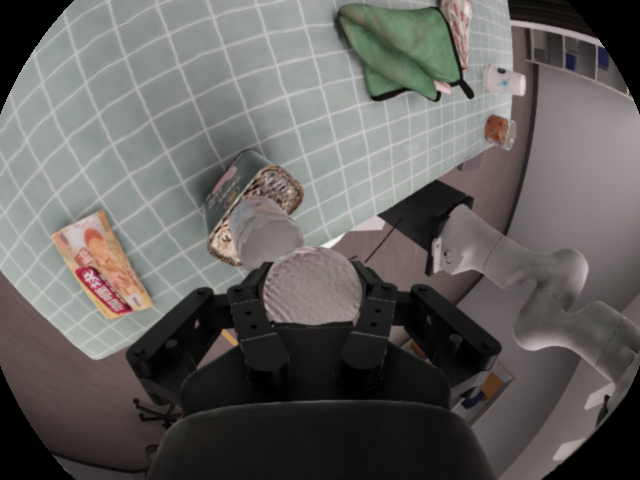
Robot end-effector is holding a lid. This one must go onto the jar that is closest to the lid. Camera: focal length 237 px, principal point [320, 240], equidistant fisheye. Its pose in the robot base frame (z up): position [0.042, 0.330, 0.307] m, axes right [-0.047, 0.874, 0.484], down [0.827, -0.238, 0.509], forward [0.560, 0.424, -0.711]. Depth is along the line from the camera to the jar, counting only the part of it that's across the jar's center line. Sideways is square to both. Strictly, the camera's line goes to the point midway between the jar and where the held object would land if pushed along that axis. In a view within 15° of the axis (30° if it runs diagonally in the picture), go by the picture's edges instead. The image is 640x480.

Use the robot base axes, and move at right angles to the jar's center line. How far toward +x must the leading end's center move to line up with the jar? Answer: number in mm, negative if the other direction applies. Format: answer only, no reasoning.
0.1
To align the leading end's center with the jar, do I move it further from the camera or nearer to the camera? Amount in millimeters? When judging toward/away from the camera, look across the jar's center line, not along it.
nearer, 2.8 mm
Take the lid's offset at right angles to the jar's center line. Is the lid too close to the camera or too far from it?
Too far
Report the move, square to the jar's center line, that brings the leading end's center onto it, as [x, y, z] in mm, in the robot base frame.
[0.1, -7.4, 0.0]
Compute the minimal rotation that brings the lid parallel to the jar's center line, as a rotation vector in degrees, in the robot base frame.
[-27, 16, 0]
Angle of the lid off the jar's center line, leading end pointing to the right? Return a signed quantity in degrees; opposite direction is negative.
18
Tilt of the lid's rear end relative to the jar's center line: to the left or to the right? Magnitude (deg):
left, 18 degrees
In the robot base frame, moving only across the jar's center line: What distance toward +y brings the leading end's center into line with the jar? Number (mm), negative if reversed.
-7.4
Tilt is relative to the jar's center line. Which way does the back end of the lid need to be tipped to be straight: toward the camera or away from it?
The back end needs to be tipped away from the camera.
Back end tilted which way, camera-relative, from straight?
Toward the camera.
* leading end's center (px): [312, 289]
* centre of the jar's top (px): [273, 250]
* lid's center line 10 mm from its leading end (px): [312, 299]
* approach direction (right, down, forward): [-0.48, -0.51, 0.71]
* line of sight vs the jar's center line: 40 degrees
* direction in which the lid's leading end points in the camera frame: [-0.04, -0.33, 0.94]
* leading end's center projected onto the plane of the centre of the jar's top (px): [282, 247]
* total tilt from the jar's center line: 31 degrees
